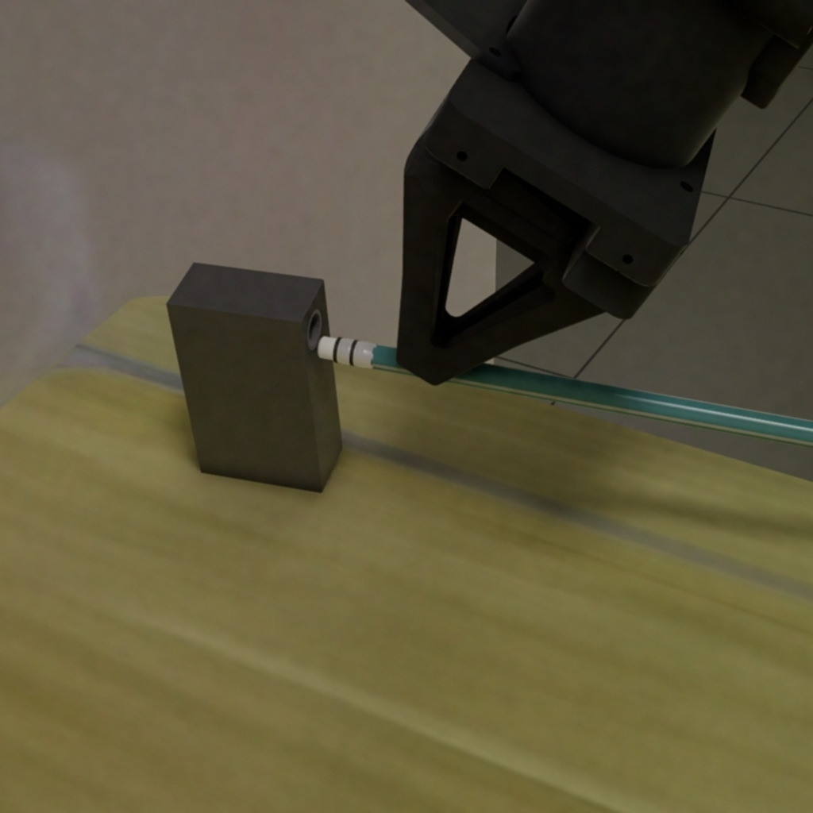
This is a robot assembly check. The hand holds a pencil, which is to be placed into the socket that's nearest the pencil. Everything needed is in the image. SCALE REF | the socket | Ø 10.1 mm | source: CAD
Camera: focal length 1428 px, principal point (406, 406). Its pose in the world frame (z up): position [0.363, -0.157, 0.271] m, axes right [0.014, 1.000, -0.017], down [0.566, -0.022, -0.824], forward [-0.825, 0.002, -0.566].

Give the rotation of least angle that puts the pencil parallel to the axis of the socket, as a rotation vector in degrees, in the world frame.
[2, -1, 0]
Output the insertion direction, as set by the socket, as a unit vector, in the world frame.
[-0.29, -0.96, 0.00]
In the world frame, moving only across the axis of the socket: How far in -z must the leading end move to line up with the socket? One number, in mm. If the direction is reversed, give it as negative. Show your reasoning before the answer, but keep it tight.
Move down in the image ≈ -4.8 mm, along [0.53, -0.16, -0.84]
Move away from the camera ≈ 1.3 mm, along [-0.80, 0.25, -0.55]
z: -4.8 × -0.84 + 1.3 × -0.55 = 3.3 mm
So: -3.3
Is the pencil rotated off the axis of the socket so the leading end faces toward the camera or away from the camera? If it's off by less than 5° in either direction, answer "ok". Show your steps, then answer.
Leading end at (320, 346)
50 mm back along its center line: (481, 375)
If it were straight, that would be at (481, 369)
The difference has a component of 1.0 px away from the camera
At about 0.66 px/mm, that's 1.0 / 0.66 = 1.5 mm
Its rear end leans asin(1.5 / 50) = 2° that way, so its leading end points toward the camera
So: ok
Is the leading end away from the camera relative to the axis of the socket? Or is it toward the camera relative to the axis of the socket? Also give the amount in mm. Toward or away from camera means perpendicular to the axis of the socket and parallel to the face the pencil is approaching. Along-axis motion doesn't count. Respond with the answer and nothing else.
Toward, 1.3 mm
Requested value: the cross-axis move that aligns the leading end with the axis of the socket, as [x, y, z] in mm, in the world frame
[-3.6, 1.1, 3.3]
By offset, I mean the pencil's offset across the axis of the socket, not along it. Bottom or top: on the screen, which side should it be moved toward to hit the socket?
top
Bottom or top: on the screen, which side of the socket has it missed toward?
bottom
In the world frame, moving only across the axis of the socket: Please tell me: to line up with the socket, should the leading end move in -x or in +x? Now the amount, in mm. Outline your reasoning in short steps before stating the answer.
Move down in the image ≈ -4.8 mm, along [0.53, -0.16, -0.84]
Move away from the camera ≈ 1.3 mm, along [-0.80, 0.25, -0.55]
x: -4.8 × 0.53 + 1.3 × -0.8 = -3.6 mm
So: -x, 3.6 mm
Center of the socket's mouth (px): (314, 329)
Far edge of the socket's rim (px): (319, 330)
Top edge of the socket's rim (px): (316, 313)
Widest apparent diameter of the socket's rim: 33 px
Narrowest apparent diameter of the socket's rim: 10 px
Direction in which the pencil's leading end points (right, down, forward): [-0.96, -0.18, 0.21]
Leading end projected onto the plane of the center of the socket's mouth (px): (311, 345)
